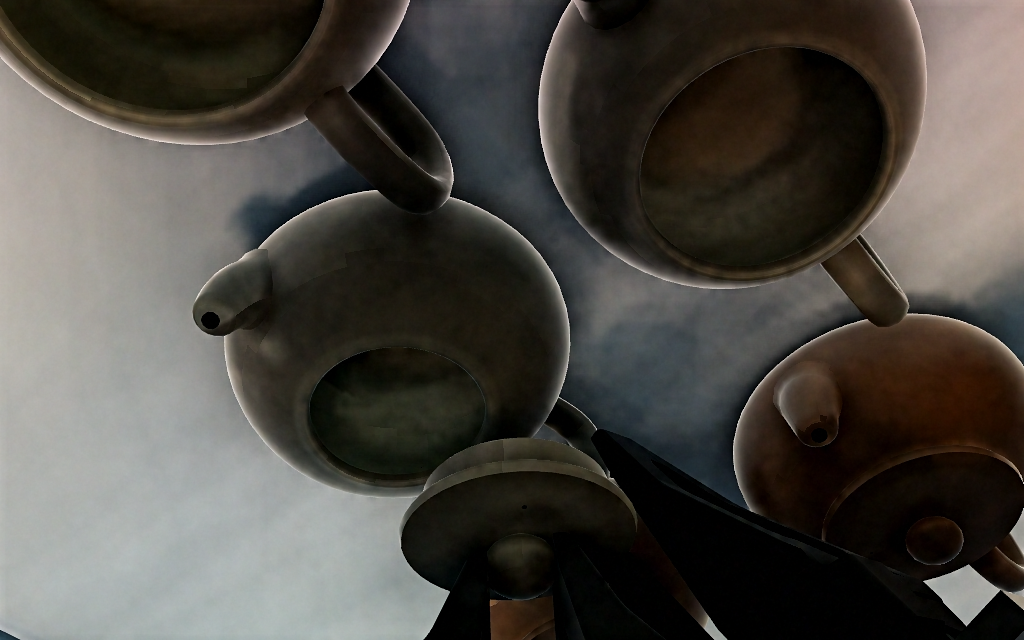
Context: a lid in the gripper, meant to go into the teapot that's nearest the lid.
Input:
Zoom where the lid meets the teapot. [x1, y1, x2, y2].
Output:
[270, 60, 850, 640]
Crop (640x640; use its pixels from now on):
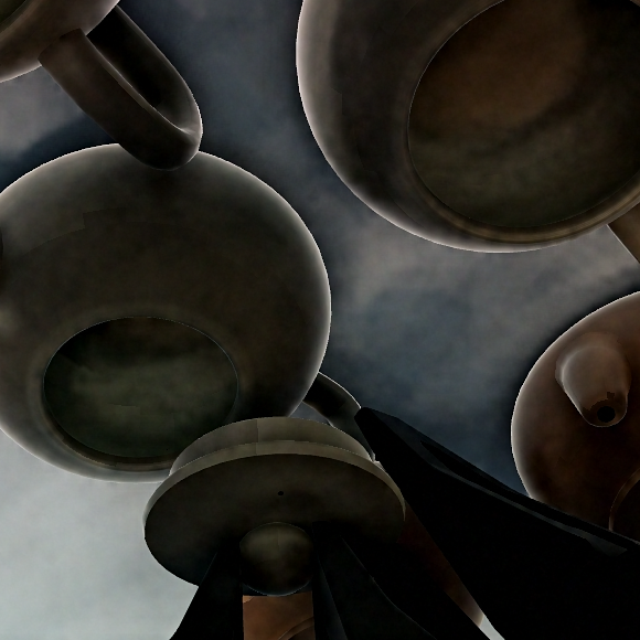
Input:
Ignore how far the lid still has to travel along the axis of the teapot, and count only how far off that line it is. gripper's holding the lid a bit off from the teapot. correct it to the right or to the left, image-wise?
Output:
to the left
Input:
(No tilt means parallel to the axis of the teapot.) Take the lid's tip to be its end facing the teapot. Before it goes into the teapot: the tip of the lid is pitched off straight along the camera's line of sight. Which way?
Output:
Toward the lens
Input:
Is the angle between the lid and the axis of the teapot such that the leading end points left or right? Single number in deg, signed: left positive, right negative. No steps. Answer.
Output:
-1
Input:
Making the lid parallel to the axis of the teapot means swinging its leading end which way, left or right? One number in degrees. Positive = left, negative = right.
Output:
1
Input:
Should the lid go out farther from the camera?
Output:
Yes
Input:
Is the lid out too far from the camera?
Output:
No
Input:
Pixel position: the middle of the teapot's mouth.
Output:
(141, 396)
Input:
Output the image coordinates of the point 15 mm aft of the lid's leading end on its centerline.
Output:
(276, 554)
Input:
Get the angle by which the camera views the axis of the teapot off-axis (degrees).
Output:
43
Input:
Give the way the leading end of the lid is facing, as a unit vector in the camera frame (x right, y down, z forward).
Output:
[-0.05, -0.70, 0.71]
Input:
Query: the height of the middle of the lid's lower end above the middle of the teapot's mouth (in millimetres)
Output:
28.8
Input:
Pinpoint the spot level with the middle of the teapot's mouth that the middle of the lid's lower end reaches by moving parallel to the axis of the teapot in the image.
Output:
(260, 370)
